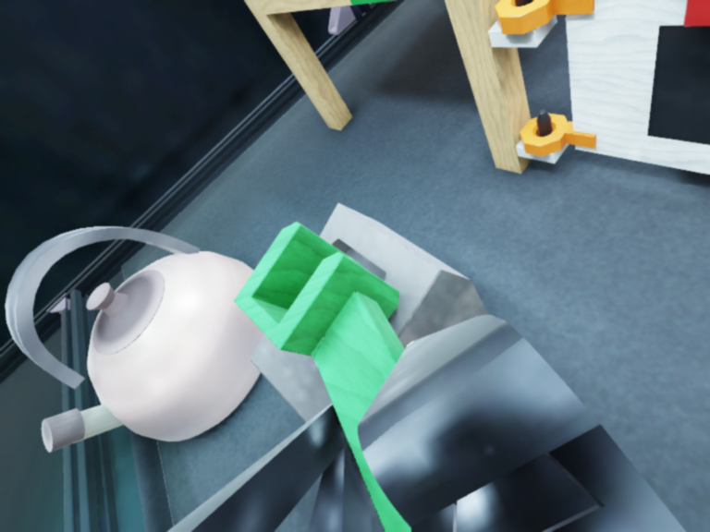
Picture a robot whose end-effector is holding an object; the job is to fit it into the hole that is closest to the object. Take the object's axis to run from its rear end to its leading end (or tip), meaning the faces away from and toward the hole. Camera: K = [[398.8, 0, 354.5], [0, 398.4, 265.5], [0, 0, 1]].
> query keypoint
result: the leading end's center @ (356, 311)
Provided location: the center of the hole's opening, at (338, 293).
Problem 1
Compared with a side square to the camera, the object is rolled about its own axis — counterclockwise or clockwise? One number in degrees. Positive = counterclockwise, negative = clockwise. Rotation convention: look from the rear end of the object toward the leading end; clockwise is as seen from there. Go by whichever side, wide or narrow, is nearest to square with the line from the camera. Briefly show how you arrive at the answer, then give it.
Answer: Across its leading end, its midline runs from (333, 345) to (380, 278)
Square to the camera, that would run from (340, 349) to (373, 274)
So it's rolled about 13° clockwise
Answer: -13
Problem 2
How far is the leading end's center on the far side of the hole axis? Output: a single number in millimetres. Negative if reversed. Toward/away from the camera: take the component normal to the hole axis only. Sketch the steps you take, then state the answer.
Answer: Leading end at (356, 311), hole at (338, 293)
Gap along the axis ≈ 4.7 mm
Pushed straight in, it lands at (363, 312)
Its miss has a component of 26.9 px toward the camera
Scale that way ≈ 2.33 px/mm
Offset = 26.9 / 2.33 = 11.5 mm
Answer: -11.5
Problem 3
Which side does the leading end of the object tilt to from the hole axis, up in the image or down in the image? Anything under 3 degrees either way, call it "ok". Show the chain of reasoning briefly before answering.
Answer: Leading end at (356, 311)
30 mm back along its center line: (306, 289)
If it were straight, that would be at (301, 308)
The difference has a component of 19.5 px up in the image
At about 3.55 px/mm, that's 19.5 / 3.55 = 5.5 mm
Its rear end leans asin(5.5 / 30) = 11° that way, so its leading end points down in the image
Answer: Down
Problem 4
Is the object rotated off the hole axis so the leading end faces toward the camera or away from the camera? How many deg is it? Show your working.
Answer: Leading end at (356, 311)
30 mm back along its center line: (306, 289)
If it were straight, that would be at (301, 308)
The difference has a component of 1.5 px toward the camera
At about 2.78 px/mm, that's 1.5 / 2.78 = 0.5 mm
Its rear end leans asin(0.5 / 30) = 1° that way, so its leading end points away from the camera
Answer: Away, 1 degree
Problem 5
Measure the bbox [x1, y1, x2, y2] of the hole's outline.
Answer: [293, 235, 390, 354]
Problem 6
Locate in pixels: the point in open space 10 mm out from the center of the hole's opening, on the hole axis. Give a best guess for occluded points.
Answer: (322, 291)
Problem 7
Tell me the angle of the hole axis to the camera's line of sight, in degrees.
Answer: 34 degrees
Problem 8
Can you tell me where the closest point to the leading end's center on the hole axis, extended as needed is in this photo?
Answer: (331, 292)
